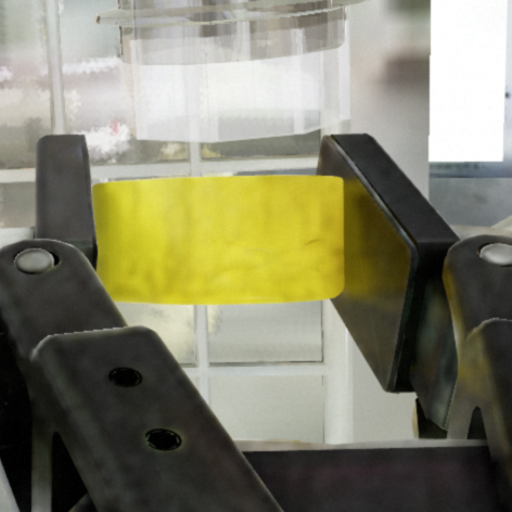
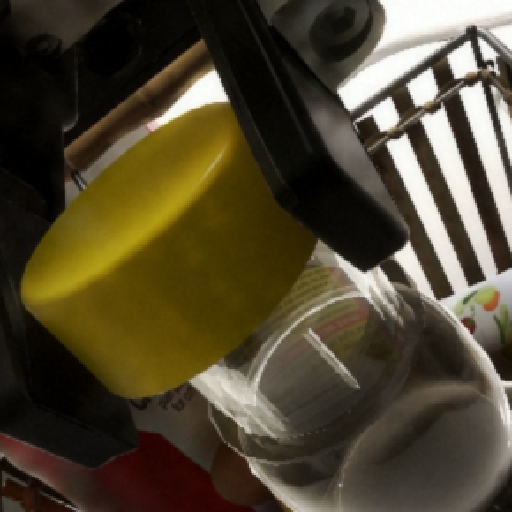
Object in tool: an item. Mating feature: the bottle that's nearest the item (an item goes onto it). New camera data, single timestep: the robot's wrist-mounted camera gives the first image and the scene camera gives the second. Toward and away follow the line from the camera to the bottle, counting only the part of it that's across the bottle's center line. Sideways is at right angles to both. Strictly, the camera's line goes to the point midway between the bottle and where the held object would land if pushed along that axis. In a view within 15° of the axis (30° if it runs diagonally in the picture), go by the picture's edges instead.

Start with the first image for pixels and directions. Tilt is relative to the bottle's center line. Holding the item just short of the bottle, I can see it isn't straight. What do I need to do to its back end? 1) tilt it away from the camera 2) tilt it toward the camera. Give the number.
1
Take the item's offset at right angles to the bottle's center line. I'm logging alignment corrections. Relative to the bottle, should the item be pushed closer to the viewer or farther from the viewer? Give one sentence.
It should be pushed closer to the viewer.
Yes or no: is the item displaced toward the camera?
No
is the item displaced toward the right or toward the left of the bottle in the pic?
toward the left
